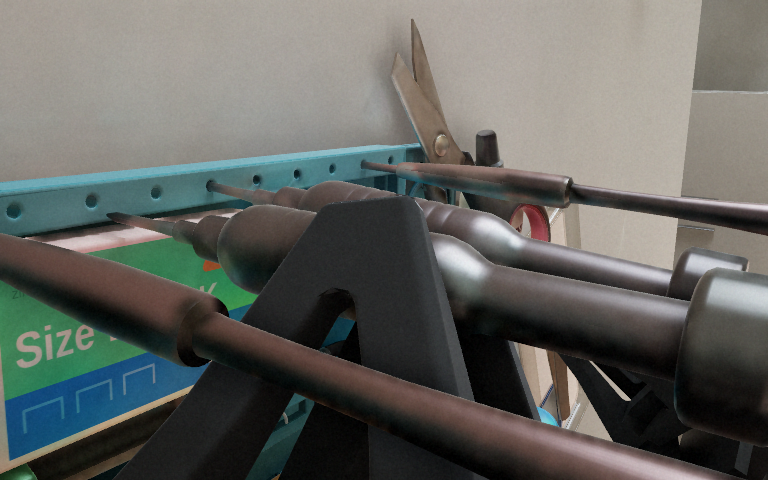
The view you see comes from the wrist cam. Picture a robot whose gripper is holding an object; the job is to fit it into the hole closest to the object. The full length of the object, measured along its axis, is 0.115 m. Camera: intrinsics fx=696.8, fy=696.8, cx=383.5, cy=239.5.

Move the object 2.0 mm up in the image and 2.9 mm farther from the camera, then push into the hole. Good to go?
Not yet. That move goes the wrong way. Move the object 2.0 mm up in the image and 2.9 mm closer to the camera. Then push it straight in.
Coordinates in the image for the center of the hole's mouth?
[92, 201]
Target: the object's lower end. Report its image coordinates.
[107, 215]
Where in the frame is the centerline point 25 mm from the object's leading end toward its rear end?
[197, 234]
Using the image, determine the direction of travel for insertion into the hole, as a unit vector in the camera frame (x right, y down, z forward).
[-0.84, -0.13, 0.53]
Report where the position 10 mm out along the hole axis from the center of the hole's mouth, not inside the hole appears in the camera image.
[126, 207]
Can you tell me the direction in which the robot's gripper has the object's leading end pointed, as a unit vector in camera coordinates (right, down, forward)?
[-0.83, -0.16, 0.53]
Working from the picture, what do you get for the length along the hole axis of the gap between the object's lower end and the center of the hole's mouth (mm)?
1.3
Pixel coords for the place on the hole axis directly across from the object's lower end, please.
[96, 202]
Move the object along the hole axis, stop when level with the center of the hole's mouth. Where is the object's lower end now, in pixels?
[103, 214]
